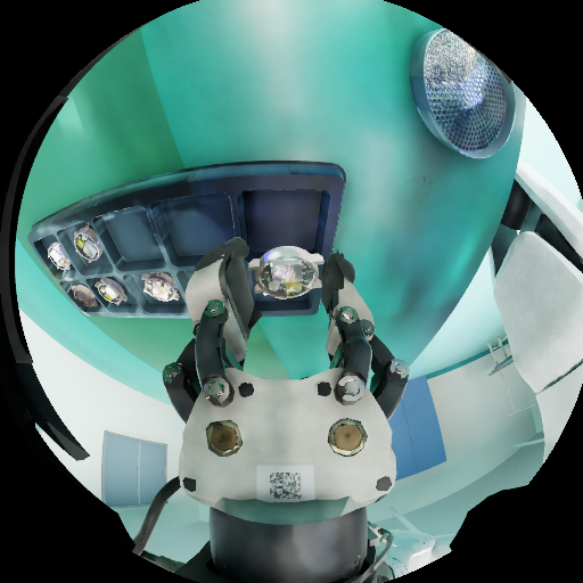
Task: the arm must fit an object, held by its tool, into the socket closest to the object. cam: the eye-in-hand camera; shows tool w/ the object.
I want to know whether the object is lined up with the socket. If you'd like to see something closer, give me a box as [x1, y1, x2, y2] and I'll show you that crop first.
[180, 150, 340, 310]
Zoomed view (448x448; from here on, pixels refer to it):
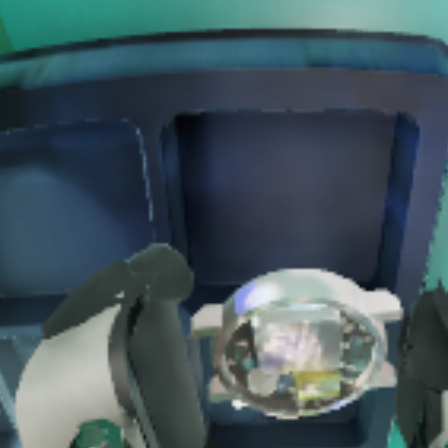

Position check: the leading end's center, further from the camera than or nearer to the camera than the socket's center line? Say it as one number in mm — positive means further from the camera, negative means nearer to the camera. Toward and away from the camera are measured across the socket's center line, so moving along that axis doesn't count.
4.9

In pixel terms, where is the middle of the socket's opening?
(289, 222)

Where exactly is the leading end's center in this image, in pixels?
(297, 330)

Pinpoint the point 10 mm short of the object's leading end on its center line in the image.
(300, 363)

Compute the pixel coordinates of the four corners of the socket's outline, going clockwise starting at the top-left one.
(159, 114), (420, 114), (389, 312), (183, 317)

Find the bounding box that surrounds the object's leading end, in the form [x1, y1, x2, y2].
[215, 264, 379, 385]

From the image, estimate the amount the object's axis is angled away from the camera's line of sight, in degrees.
43°

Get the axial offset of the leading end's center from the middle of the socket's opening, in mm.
36.9 mm

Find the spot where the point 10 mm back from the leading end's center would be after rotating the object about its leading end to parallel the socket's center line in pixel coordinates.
(300, 363)

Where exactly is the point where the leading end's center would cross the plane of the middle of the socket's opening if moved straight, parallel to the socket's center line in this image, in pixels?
(289, 237)
